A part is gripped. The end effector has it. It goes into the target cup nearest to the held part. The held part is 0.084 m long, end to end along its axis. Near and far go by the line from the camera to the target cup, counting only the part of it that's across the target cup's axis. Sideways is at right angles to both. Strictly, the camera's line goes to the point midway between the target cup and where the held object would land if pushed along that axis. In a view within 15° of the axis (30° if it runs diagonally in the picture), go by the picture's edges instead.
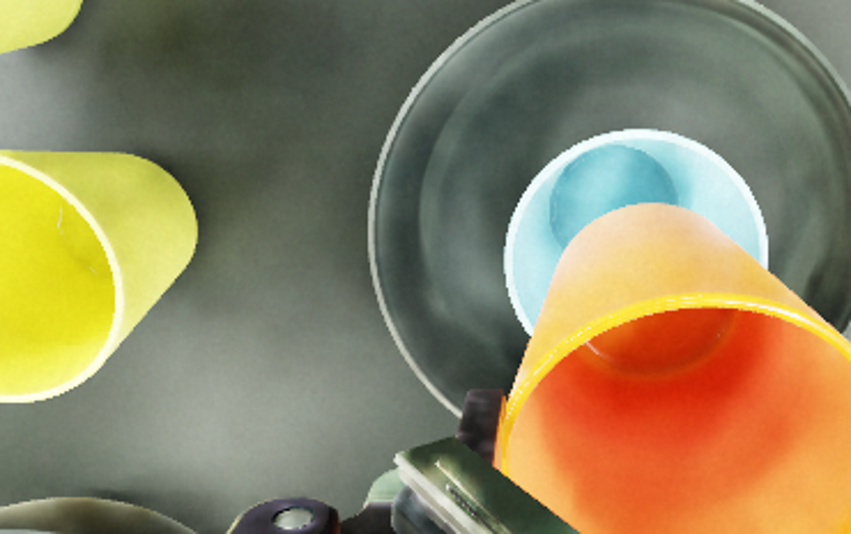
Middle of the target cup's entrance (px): (636, 264)
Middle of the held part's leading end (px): (647, 291)
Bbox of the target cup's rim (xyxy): [513, 139, 760, 378]
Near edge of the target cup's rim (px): (588, 149)
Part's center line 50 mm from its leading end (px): (671, 383)
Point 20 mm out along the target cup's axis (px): (645, 283)
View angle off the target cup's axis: 17 degrees
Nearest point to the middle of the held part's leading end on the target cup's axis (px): (640, 271)
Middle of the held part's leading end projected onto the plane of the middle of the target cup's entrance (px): (644, 283)
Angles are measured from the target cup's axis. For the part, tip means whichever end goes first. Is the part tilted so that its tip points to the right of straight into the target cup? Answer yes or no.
yes
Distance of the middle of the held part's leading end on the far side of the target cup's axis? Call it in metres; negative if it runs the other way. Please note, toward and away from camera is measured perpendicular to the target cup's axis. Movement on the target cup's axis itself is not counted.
0.0063
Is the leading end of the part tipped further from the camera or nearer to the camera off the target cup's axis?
Nearer
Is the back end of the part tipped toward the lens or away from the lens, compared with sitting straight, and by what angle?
Away from the lens, 7°
